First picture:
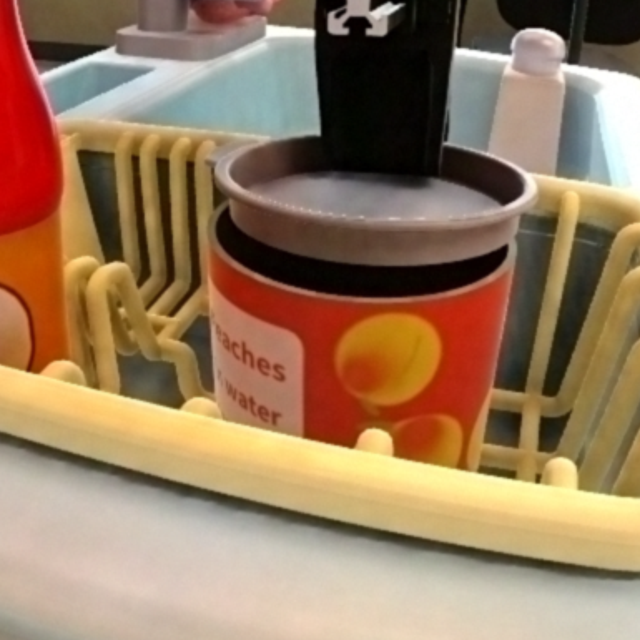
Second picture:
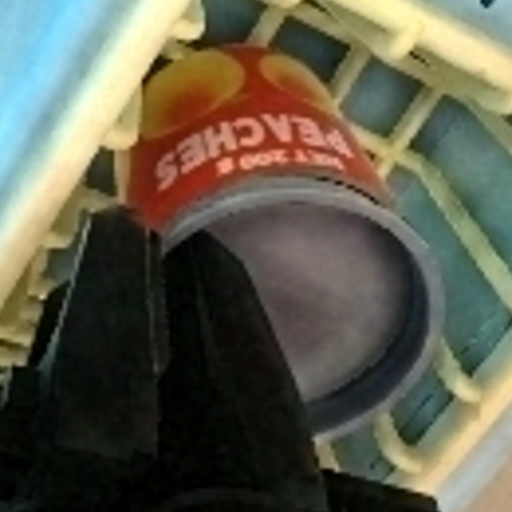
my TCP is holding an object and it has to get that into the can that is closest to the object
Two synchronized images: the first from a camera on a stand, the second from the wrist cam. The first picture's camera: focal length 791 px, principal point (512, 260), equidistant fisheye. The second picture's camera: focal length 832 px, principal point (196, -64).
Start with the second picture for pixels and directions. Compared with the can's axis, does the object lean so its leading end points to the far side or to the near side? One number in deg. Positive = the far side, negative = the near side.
1

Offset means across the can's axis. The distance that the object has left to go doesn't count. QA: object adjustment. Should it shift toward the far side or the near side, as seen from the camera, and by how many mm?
Far side, 3.0 mm

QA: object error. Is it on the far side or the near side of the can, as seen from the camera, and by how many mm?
Near side, 3.0 mm
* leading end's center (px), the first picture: (374, 211)
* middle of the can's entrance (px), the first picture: (362, 228)
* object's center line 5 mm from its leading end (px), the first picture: (376, 187)
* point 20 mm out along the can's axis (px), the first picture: (370, 134)
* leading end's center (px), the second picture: (274, 297)
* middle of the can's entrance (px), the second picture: (276, 296)
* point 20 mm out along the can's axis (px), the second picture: (301, 375)
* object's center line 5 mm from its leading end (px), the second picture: (278, 316)
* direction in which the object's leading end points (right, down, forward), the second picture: [-0.08, -0.34, 0.94]
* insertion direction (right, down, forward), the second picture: [-0.15, -0.34, 0.93]
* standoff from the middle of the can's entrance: 3.2 mm
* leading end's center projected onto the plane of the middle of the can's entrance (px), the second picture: (270, 286)
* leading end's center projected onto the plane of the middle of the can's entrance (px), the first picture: (373, 225)
